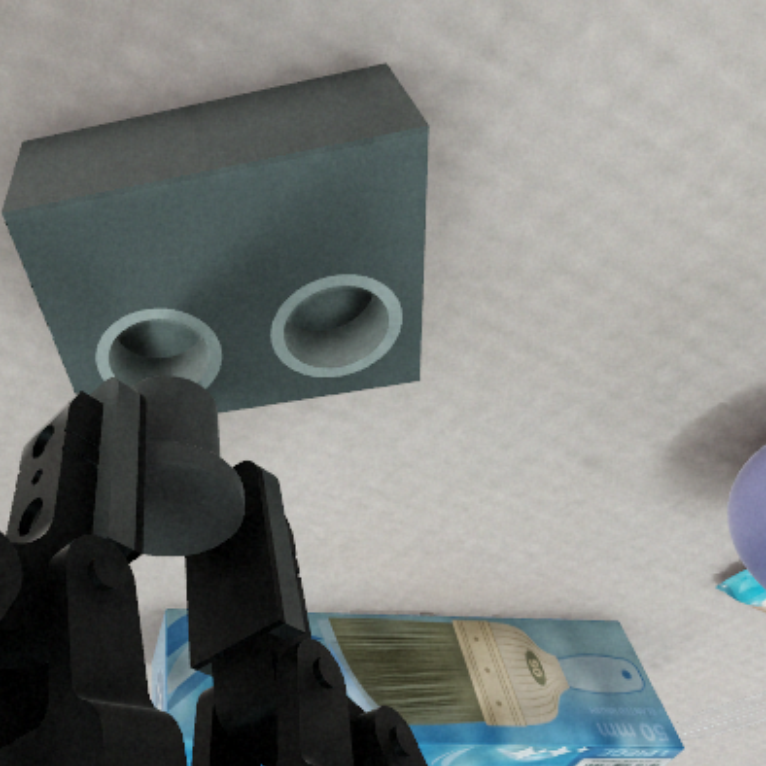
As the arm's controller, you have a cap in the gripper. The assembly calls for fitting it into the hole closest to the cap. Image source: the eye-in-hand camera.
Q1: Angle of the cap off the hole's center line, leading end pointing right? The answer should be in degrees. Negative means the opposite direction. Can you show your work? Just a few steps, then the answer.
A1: Leading end at (168, 408)
20 mm back along its center line: (164, 483)
If it were straight, that would be at (169, 480)
The difference has a component of 5.1 px left
At about 5.15 px/mm, that's 5.1 / 5.15 = 1.0 mm
Its back end leans asin(1.0 / 20) = 3° that way, so its leading end points right
=> 3

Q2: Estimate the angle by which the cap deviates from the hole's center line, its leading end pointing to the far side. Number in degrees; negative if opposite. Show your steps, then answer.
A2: Leading end at (168, 408)
20 mm back along its center line: (164, 483)
If it were straight, that would be at (169, 480)
The difference has a component of 2.9 px to the far side
At about 3.33 px/mm, that's 2.9 / 3.33 = 0.9 mm
Its back end leans asin(0.9 / 20) = 3° that way, so its leading end points to the near side
=> -3

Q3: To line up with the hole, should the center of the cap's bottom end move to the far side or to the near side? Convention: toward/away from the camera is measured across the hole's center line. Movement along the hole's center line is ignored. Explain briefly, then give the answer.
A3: Leading end at (168, 408), hole at (159, 359)
Gap along the axis ≈ 18.0 mm
Pushed straight in, it lands at (166, 353)
Its miss has a component of 5.4 px to the near side
Scale that way ≈ 3.28 px/mm
Offset = 5.4 / 3.28 = 1.6 mm
=> Far side

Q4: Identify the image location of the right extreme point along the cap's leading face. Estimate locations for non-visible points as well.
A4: (217, 408)

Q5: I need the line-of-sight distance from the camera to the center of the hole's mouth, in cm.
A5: 17.1 cm

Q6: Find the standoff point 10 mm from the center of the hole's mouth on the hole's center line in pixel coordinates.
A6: (159, 388)

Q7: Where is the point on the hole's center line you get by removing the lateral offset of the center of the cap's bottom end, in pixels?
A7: (159, 413)

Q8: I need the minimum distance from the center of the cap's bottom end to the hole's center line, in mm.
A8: 2.4 mm
